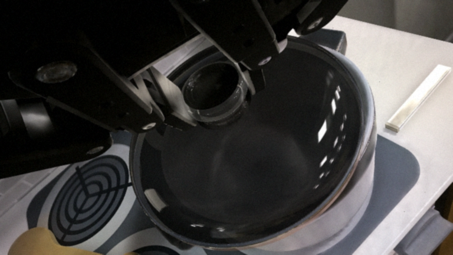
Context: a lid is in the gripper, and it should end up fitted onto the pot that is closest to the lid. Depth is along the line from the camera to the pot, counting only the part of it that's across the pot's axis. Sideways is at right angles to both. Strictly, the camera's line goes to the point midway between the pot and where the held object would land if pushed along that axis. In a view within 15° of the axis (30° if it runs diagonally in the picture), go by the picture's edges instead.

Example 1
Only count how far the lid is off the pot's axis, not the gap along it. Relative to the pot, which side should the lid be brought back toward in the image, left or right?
Right

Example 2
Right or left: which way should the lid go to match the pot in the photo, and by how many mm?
Right, 11 mm

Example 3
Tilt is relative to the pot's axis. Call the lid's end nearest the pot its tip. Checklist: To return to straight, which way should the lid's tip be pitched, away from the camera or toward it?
The tip should be pitched 4° toward the camera.

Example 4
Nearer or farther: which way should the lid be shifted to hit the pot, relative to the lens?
Farther

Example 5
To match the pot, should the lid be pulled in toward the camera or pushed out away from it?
Pushed out
